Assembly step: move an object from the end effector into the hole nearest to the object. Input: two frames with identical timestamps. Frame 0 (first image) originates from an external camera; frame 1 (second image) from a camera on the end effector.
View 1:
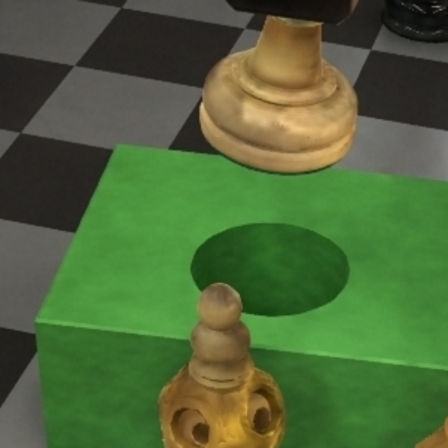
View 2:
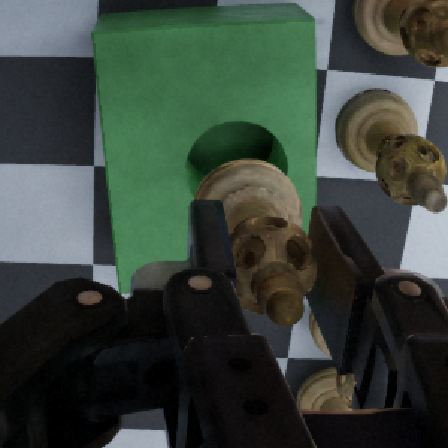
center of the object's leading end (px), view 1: (275, 133)
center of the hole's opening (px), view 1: (270, 267)
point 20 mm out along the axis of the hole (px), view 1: (273, 182)
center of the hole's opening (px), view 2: (236, 170)
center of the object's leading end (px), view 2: (245, 209)
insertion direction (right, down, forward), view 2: [-0.02, -0.47, 0.88]
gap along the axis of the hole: 0.031 m
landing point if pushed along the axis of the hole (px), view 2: (235, 170)
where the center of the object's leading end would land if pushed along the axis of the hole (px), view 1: (271, 266)
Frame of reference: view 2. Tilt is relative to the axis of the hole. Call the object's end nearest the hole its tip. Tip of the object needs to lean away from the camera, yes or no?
No
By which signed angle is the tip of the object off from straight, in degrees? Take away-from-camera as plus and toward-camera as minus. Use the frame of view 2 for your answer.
+6.0°
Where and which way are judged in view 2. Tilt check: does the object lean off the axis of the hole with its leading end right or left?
left
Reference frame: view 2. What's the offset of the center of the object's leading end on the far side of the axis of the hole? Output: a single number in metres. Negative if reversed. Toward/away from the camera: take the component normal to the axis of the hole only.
0.000
